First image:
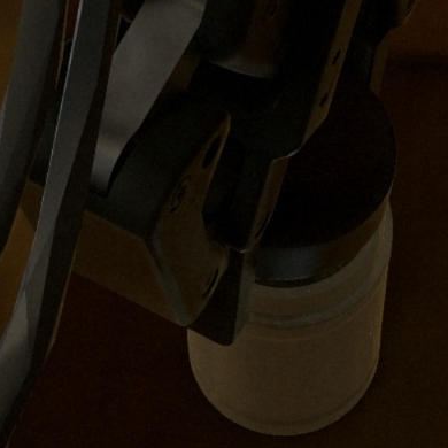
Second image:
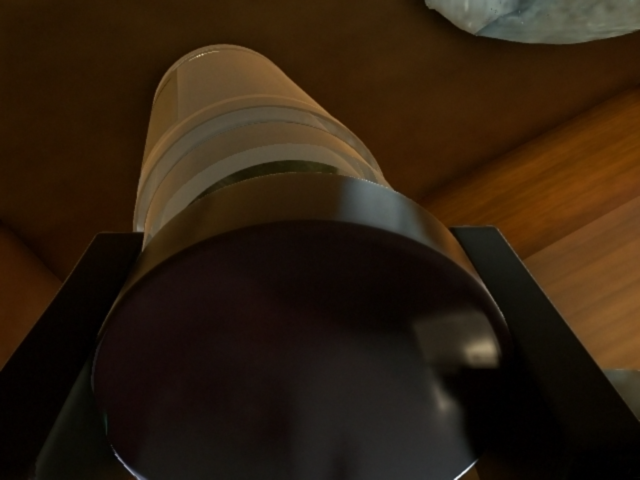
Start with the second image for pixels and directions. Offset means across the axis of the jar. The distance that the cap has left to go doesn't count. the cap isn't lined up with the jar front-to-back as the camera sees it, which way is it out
back, away from the camera
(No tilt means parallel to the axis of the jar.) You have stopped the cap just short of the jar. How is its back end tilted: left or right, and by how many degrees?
Left, 12°
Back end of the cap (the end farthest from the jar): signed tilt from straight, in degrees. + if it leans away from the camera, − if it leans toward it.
-4°
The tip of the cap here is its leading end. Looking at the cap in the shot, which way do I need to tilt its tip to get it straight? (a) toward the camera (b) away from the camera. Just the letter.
a
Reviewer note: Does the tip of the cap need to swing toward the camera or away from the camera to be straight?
The tip needs to swing 4° toward the camera.
